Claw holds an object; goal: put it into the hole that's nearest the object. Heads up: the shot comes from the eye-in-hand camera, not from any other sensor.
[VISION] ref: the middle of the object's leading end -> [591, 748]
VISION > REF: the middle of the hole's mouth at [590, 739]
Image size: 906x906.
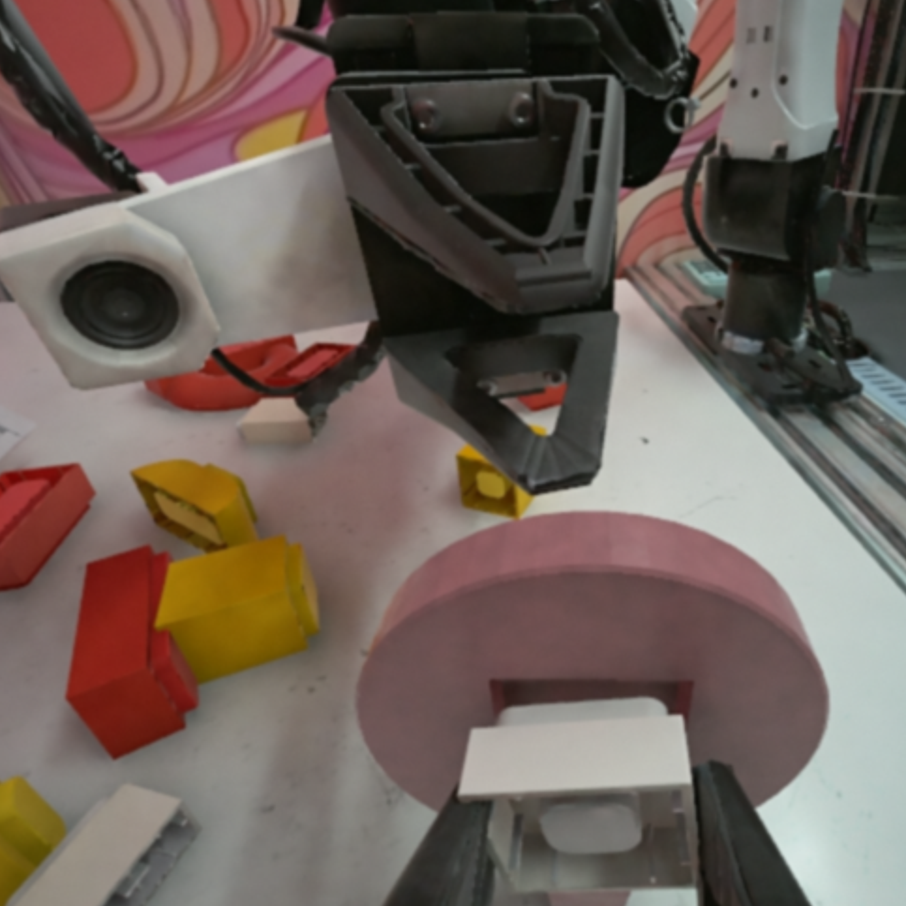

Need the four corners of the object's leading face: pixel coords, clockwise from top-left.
[494, 706], [664, 693], [677, 786], [530, 793]
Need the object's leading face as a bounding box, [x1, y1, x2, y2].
[494, 693, 677, 793]
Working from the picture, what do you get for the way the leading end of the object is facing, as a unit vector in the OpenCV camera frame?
[0.03, -0.52, 0.85]
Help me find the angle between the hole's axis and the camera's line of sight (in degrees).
60
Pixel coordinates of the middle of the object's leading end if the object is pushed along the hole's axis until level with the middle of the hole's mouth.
[591, 733]
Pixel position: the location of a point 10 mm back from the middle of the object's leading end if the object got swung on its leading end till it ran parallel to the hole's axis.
[591, 813]
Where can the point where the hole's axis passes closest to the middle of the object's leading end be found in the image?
[590, 753]
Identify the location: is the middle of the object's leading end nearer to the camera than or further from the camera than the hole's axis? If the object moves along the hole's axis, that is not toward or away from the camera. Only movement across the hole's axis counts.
Nearer
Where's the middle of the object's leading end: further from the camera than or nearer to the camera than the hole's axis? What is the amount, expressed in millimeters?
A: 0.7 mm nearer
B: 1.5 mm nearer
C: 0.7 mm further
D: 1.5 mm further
B
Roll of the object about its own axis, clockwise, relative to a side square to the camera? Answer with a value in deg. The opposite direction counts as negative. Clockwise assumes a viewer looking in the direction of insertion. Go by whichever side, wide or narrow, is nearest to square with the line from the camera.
-9
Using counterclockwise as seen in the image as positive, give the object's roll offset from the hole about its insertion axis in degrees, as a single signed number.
9
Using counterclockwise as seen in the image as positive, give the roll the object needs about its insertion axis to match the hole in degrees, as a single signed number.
-9
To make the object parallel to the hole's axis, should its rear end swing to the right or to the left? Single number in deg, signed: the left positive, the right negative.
-1
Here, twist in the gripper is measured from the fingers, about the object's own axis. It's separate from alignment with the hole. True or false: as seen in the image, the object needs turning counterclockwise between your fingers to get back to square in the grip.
False
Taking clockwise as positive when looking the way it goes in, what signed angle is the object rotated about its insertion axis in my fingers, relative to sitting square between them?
-10°
